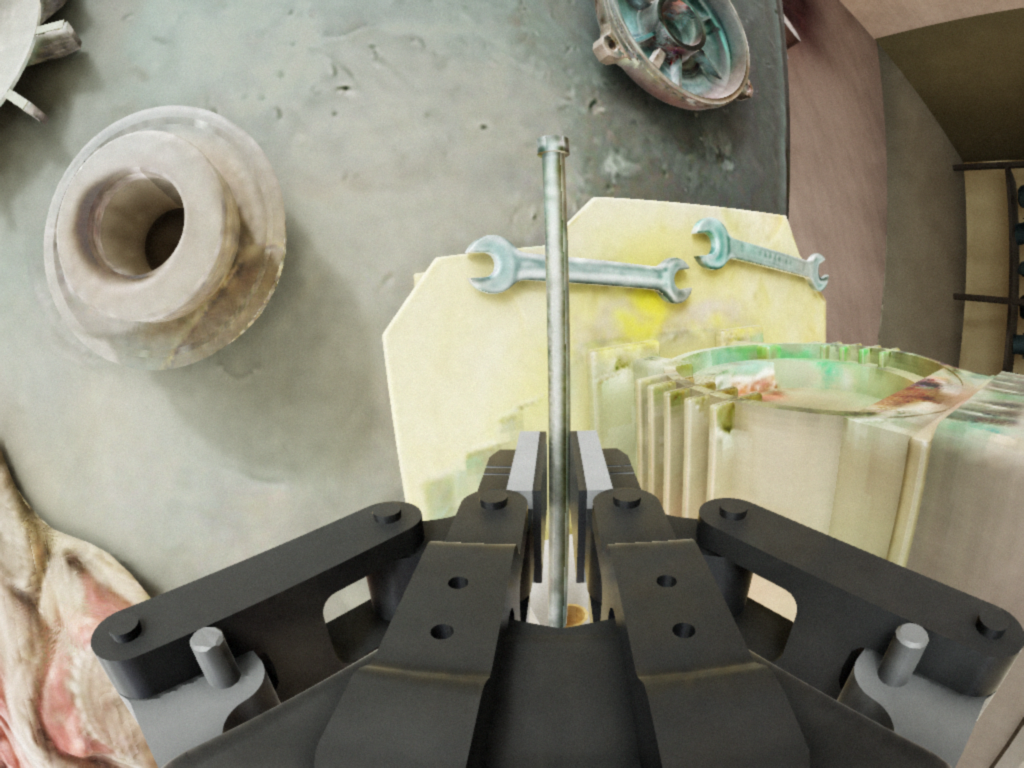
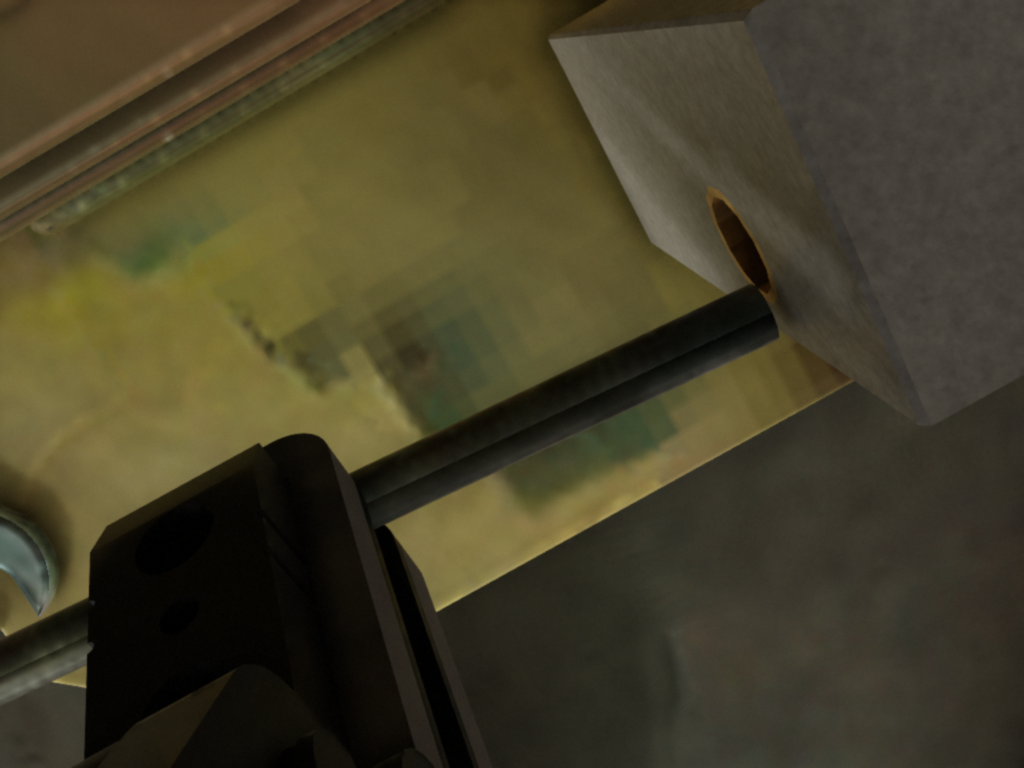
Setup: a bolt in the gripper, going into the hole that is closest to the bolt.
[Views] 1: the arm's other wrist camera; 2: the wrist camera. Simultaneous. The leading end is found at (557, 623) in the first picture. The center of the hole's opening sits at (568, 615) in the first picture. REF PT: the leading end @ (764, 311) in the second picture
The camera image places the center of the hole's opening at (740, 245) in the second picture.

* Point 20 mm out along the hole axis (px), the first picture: (566, 563)
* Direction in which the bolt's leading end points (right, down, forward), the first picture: [0.02, 0.99, 0.16]
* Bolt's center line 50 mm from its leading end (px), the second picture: (279, 541)
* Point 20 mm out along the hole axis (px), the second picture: (556, 350)
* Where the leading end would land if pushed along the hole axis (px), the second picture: (780, 302)
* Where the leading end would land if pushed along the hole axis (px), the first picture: (557, 627)
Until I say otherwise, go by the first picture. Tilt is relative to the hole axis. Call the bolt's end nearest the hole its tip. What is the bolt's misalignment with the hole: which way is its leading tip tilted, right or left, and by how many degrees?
Left, 3 degrees
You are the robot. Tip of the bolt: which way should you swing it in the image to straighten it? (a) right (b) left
a
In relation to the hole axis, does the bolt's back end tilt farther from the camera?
Yes
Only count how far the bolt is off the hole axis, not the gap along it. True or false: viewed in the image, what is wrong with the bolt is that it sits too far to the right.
False
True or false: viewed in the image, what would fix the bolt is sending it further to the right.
True
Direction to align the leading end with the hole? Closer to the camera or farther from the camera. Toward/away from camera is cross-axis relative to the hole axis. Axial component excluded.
Farther
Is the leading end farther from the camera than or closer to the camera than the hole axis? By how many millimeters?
Closer, 6 mm
